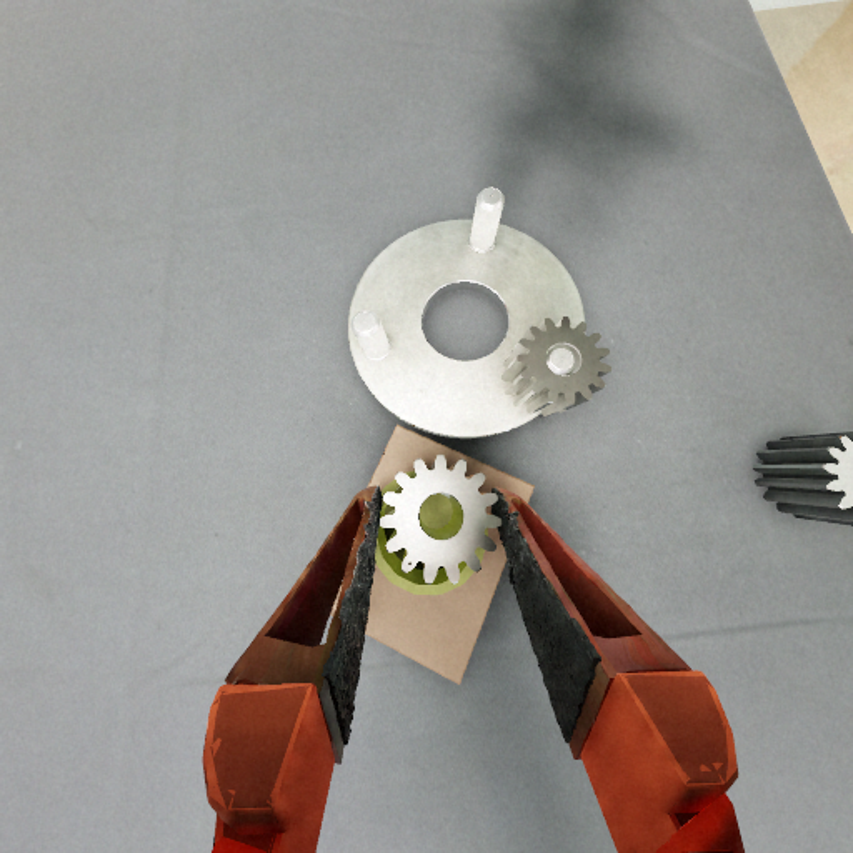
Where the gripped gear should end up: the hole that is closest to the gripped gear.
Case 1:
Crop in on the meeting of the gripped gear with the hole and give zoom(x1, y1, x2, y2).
zoom(330, 400, 620, 690)
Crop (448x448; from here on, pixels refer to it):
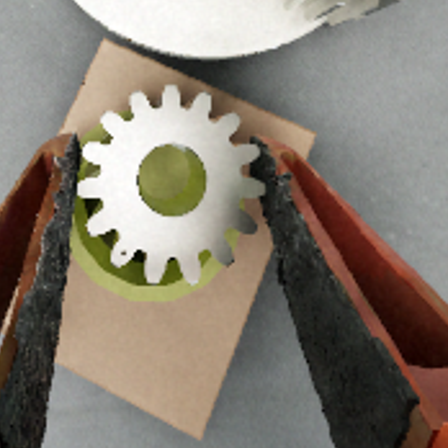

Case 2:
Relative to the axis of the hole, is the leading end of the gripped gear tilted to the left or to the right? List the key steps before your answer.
Leading end at [163, 170]
20 mm back along its center line: [169, 177]
If it were straight, that would be at [163, 185]
The difference has a component of 6.0 px to the right
At about 4.28 px/mm, that's 6.0 / 4.28 = 1.4 mm
Its tail end leans asin(1.4 / 20) = 4° that way, so its leading end points to the left
Answer: Left

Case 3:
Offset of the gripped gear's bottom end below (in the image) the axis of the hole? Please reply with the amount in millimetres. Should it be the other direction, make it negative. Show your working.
Leading end at [163, 170], hole at [150, 200]
Gap along the axis ≈ 2.8 mm
Pushed straight in, it lands at [163, 169]
Its miss has a component of 31.4 px toward the top of the picture
Scale that way ≈ 3.6 px/mm
Offset = 31.4 / 3.6 = 8.7 mm
Answer: -8.7

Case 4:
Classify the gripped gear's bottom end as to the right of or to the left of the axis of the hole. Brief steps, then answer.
Leading end at [163, 170], hole at [150, 200]
Gap along the axis ≈ 2.8 mm
Pushed straight in, it lands at [163, 169]
Its miss has a component of 12.8 px to the right
Scale that way ≈ 3.44 px/mm
Offset = 12.8 / 3.44 = 3.7 mm
Answer: Right

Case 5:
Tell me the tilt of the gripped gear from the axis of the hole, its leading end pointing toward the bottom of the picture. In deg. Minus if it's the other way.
6

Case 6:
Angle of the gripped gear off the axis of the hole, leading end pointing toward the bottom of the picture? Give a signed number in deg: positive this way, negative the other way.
6

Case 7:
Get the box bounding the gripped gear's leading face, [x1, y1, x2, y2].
[88, 96, 235, 252]

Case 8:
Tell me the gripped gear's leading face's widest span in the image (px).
156 px

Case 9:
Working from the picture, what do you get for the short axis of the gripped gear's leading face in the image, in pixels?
146 px

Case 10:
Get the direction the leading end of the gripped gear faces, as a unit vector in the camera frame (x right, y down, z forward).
[-0.04, 0.26, 0.97]

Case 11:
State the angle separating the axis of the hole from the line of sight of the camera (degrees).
14°
